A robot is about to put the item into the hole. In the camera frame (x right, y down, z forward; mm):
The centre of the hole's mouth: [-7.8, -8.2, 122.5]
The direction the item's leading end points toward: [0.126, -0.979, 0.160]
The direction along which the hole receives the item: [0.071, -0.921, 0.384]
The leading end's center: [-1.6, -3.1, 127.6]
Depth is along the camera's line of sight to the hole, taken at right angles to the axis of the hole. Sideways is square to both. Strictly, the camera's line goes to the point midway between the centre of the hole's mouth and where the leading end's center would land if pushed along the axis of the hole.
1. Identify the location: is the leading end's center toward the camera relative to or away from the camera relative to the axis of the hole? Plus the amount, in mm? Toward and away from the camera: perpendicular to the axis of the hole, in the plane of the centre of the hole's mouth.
away, 6 mm
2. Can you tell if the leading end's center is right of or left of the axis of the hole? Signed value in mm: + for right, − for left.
7
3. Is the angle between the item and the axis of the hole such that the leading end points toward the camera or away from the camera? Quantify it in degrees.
toward, 13°
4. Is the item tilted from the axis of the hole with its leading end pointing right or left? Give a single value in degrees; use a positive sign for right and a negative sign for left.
2
